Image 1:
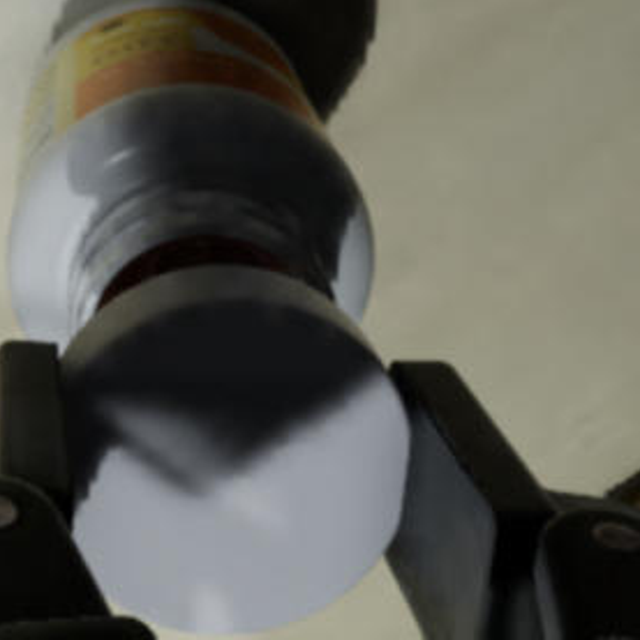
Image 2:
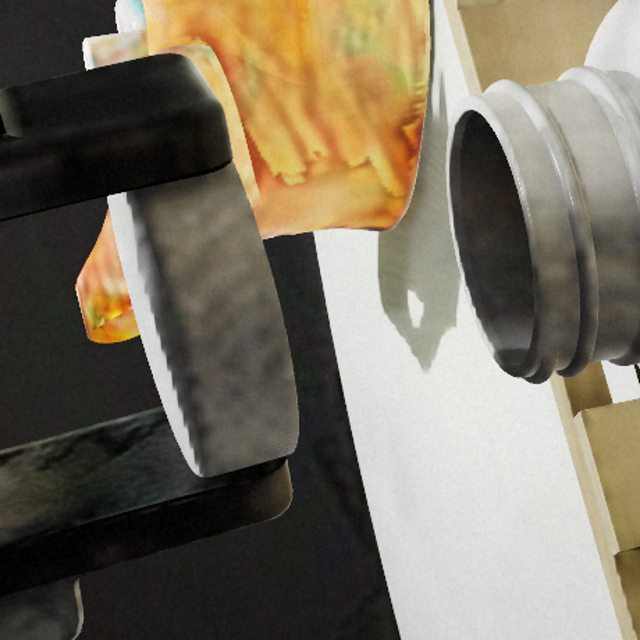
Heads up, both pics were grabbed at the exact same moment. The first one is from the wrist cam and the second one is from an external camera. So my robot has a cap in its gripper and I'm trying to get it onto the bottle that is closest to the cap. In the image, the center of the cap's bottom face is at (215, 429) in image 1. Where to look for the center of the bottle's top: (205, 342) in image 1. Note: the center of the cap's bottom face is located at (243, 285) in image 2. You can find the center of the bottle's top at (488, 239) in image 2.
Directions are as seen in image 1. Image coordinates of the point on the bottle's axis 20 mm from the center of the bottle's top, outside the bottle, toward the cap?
(219, 413)

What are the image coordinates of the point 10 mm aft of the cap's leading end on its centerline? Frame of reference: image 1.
(228, 470)

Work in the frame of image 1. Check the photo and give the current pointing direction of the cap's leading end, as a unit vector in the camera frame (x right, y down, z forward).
[-0.02, -0.25, 0.97]

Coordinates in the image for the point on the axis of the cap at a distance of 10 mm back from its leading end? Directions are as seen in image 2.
(159, 307)

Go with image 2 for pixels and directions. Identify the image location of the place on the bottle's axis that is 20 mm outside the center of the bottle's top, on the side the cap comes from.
(330, 269)

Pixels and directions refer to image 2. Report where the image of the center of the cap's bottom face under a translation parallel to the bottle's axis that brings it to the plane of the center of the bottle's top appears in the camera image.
(498, 237)

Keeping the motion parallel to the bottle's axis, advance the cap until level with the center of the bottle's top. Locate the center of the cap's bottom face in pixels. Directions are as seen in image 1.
(193, 316)

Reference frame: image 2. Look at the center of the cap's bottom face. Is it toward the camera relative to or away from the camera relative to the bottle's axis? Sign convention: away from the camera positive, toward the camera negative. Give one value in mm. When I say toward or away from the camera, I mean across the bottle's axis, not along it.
-4.2

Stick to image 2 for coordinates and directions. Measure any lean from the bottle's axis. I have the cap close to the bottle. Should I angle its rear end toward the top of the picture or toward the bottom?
Top

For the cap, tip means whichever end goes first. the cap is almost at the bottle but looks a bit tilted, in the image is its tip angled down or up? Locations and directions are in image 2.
its tip is angled up.

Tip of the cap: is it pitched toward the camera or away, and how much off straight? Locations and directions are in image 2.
Away, 1.9°

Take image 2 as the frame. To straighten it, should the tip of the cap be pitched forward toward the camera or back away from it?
The tip should be pitched forward toward the camera.
